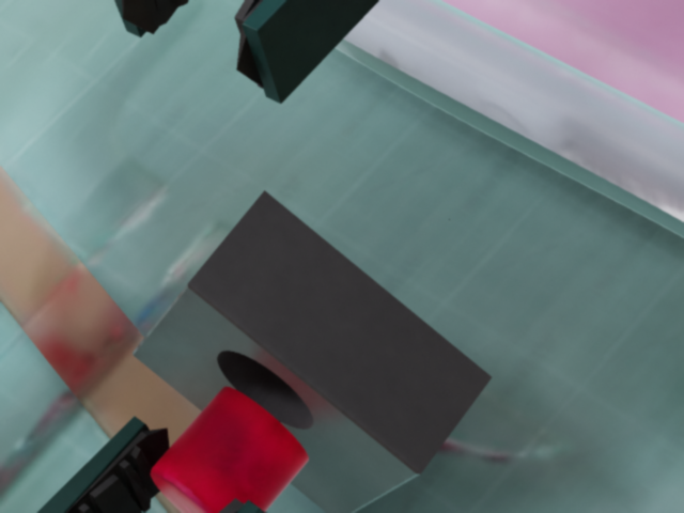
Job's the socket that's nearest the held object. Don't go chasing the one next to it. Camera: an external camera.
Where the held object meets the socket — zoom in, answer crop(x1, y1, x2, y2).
crop(130, 243, 400, 513)
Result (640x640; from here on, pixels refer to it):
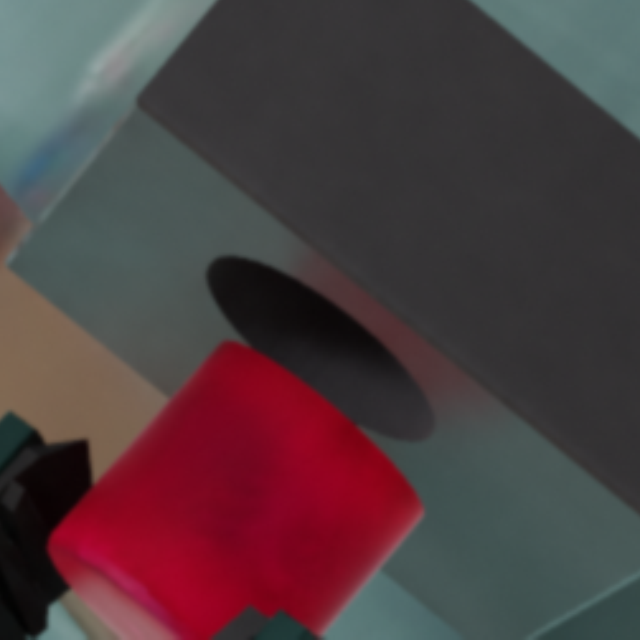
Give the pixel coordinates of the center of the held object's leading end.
(321, 429)
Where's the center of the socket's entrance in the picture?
(319, 349)
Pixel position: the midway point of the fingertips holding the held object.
(180, 574)
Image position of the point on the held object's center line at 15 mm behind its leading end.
(229, 534)
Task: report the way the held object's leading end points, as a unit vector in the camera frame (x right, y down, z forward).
[0.64, -0.72, 0.27]
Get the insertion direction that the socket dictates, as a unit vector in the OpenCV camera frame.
[0.58, -0.73, 0.38]
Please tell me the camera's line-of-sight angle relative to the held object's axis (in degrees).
79
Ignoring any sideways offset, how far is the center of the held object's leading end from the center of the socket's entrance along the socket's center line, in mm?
8.1 mm
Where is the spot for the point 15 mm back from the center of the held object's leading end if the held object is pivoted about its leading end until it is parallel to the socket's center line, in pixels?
(237, 536)
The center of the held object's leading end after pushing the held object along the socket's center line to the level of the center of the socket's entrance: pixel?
(366, 372)
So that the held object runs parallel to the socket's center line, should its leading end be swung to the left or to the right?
Left
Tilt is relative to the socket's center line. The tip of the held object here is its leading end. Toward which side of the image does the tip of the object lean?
Right
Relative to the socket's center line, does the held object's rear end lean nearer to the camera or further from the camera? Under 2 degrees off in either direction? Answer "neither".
Further
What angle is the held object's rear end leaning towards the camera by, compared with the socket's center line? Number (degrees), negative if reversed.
-6
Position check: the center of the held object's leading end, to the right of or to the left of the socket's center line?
Right
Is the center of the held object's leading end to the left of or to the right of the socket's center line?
Right
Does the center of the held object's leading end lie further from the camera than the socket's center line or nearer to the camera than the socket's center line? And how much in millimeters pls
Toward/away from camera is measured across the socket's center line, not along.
3.8 mm nearer
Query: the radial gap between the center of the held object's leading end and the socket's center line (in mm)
6.7
